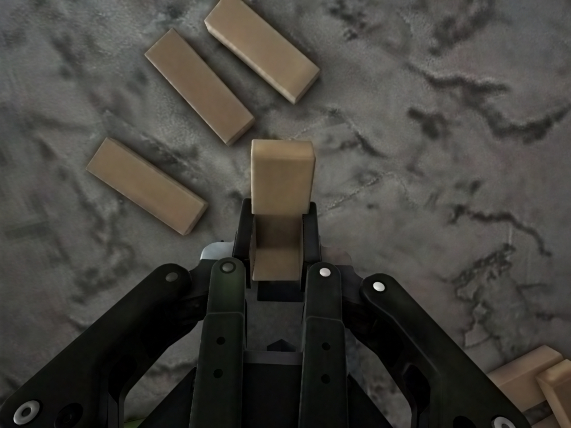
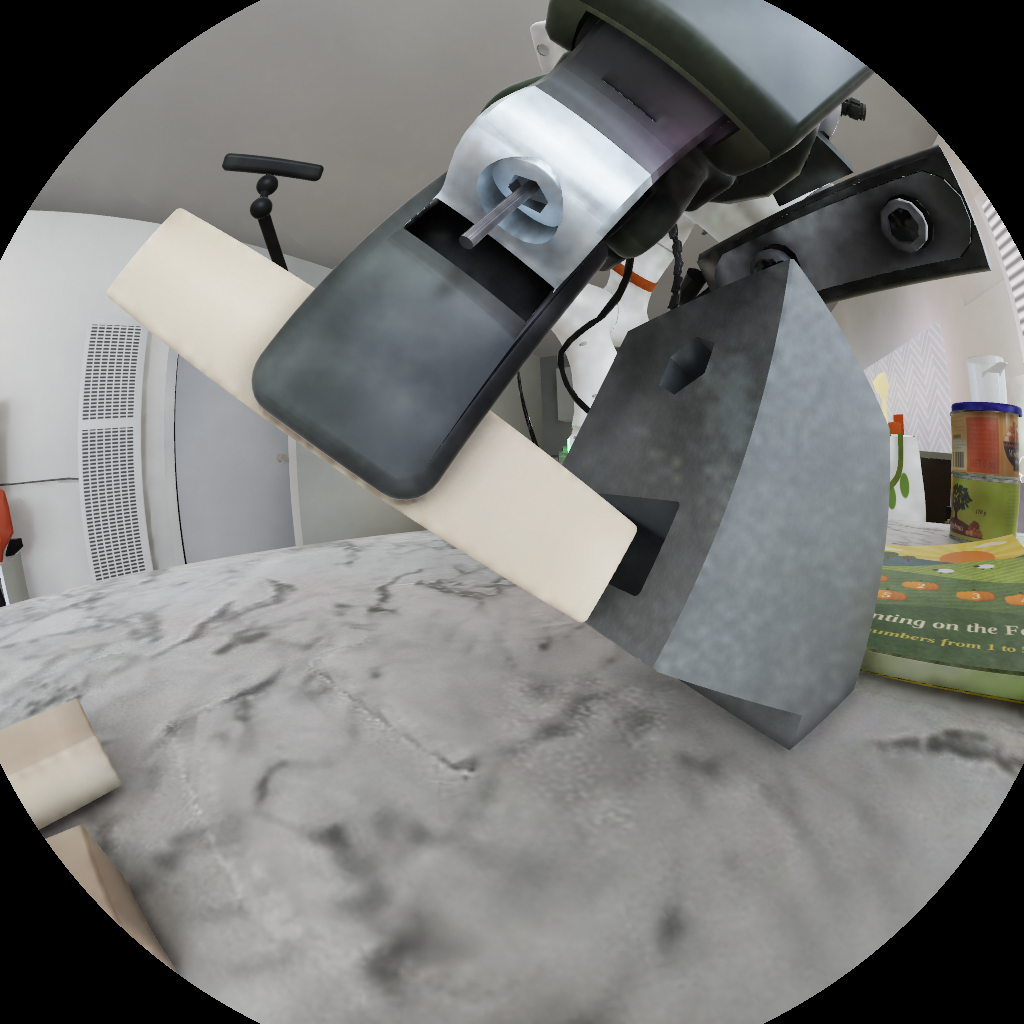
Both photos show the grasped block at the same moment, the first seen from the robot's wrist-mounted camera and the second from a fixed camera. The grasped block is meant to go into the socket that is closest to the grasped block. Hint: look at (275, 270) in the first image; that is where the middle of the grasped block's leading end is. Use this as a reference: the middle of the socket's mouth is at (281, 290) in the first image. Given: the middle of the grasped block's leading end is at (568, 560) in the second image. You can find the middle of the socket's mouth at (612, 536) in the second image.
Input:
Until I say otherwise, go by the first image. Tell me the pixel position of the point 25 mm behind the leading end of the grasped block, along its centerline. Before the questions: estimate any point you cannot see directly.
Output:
(277, 238)

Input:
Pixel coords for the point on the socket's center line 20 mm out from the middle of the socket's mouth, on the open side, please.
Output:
(283, 263)

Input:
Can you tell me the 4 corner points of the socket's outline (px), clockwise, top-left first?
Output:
(258, 279), (304, 280), (306, 302), (256, 301)

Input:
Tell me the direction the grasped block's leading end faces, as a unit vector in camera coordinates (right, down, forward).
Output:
[-0.06, 0.76, 0.65]

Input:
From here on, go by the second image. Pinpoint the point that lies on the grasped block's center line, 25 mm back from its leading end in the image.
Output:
(431, 467)

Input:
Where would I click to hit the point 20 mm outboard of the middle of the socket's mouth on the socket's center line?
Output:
(516, 479)

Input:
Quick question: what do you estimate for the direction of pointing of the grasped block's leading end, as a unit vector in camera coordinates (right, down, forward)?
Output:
[0.78, 0.54, 0.32]

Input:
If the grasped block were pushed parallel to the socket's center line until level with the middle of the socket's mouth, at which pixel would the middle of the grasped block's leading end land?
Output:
(604, 579)

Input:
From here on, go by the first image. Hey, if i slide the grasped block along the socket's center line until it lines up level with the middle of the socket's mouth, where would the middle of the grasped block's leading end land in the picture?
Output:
(275, 280)

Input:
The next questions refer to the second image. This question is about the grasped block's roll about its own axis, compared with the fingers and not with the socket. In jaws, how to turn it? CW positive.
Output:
+4°

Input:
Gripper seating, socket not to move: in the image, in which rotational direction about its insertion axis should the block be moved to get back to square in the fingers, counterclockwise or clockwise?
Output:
Clockwise

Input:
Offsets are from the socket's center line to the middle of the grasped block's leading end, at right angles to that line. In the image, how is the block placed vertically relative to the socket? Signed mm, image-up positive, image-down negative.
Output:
-6.9 mm

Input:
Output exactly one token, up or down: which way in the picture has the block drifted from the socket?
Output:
down

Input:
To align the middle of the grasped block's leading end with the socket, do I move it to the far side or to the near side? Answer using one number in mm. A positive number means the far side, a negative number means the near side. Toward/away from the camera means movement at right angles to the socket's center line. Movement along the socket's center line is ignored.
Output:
4.2

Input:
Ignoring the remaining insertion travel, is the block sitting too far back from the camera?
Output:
No.

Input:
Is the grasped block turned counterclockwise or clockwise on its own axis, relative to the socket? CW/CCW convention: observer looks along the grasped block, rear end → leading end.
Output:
Counterclockwise

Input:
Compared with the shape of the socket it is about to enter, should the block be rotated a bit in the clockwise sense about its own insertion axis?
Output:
Yes

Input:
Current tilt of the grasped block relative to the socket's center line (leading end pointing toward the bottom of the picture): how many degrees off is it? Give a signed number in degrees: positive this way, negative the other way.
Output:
6

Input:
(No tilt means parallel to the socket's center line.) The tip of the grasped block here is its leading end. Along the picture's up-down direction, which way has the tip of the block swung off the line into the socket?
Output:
Downward

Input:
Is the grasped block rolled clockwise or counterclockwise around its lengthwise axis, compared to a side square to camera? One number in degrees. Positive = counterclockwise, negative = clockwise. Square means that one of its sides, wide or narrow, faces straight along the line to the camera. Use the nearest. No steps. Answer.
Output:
8
